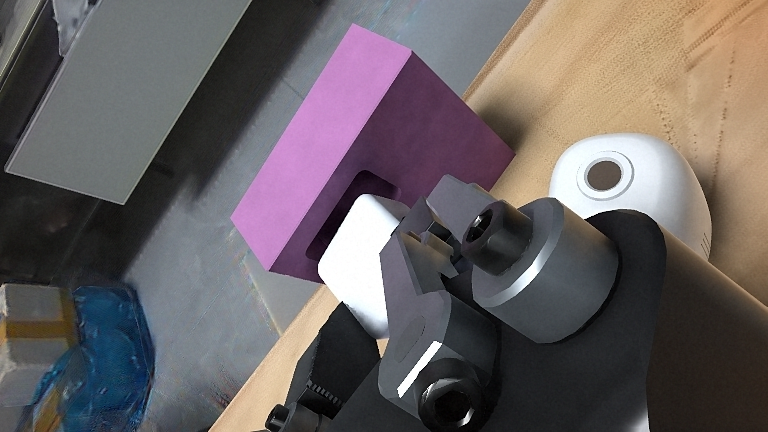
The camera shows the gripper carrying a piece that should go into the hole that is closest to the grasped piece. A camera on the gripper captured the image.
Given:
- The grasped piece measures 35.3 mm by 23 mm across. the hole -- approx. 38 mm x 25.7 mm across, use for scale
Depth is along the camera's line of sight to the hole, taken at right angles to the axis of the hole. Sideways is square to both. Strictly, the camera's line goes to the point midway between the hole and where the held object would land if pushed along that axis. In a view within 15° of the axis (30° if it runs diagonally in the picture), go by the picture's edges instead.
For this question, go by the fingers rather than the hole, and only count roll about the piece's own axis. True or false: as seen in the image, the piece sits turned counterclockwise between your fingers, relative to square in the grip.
True
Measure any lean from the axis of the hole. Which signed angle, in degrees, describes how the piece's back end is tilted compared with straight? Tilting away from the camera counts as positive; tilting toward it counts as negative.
+4°
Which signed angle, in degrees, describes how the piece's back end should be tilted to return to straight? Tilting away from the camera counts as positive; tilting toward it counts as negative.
-4°
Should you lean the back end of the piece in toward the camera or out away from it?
toward
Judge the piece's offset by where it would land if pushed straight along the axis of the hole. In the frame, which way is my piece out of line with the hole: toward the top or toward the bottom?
bottom
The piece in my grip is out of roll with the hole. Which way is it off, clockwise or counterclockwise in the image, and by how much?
Counterclockwise, by 8°.
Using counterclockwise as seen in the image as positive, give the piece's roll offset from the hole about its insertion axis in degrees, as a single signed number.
8
